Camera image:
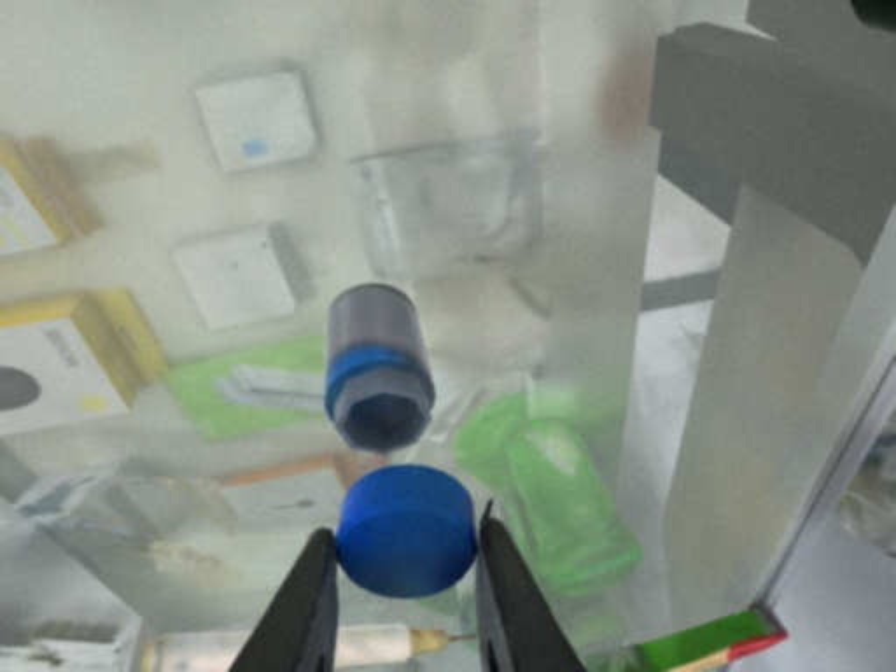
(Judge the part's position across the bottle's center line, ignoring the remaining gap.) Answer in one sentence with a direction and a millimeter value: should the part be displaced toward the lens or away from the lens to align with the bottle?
It should be displaced 6.0 mm toward the lens.

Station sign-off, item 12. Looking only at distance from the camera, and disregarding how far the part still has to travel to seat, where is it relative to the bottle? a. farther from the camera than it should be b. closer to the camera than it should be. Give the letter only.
a

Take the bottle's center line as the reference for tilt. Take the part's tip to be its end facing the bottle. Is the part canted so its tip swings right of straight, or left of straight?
Right

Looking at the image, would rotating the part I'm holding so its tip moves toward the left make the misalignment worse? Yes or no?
No

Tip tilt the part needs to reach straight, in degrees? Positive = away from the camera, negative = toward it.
-8°

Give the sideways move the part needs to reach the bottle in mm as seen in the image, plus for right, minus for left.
-2.5 mm
